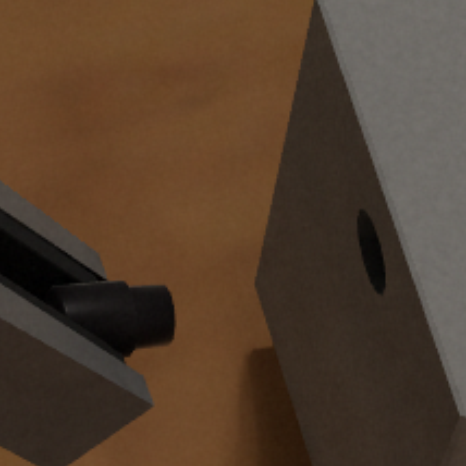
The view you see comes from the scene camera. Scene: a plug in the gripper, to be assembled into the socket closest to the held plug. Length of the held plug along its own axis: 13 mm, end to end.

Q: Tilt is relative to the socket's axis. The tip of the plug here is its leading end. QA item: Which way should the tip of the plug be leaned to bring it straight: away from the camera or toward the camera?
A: The tip should be leaned 10° toward the camera.

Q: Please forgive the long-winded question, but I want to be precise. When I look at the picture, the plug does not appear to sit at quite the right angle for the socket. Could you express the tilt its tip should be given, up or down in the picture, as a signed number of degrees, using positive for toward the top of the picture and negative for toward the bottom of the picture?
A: +8°

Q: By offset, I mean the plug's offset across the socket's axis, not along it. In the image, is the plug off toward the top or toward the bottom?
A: Bottom

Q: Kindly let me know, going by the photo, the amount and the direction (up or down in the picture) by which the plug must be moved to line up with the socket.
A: Up, 1.5 mm

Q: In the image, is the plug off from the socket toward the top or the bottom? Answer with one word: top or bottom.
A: bottom
